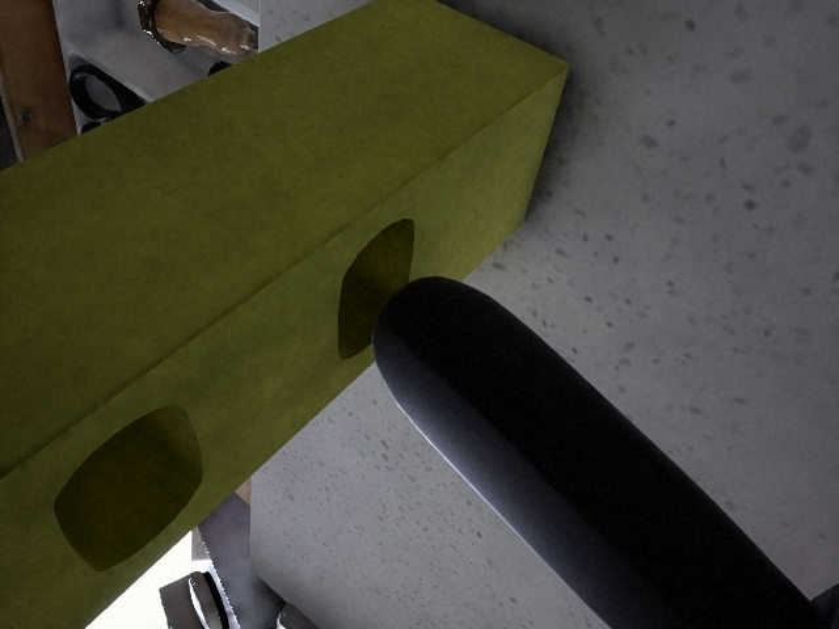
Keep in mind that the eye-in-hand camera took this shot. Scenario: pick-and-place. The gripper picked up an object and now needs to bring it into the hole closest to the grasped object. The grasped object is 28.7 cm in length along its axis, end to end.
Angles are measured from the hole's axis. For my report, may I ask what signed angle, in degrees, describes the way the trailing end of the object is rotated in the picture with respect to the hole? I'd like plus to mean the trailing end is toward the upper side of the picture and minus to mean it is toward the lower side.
-10°
